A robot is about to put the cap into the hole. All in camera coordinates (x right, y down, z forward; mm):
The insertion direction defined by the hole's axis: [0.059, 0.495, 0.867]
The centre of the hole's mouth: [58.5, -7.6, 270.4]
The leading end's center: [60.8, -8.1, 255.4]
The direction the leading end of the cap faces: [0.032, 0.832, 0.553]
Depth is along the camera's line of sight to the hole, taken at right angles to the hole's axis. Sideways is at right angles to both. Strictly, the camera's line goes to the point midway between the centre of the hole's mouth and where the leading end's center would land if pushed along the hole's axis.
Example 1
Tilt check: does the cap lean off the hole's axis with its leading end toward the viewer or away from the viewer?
Toward

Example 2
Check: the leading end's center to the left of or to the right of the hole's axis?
Right

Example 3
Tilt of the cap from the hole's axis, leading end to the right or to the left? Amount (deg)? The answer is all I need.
7° right

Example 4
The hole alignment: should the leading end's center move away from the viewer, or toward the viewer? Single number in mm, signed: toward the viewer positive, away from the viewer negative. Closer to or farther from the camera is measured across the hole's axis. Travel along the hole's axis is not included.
-6
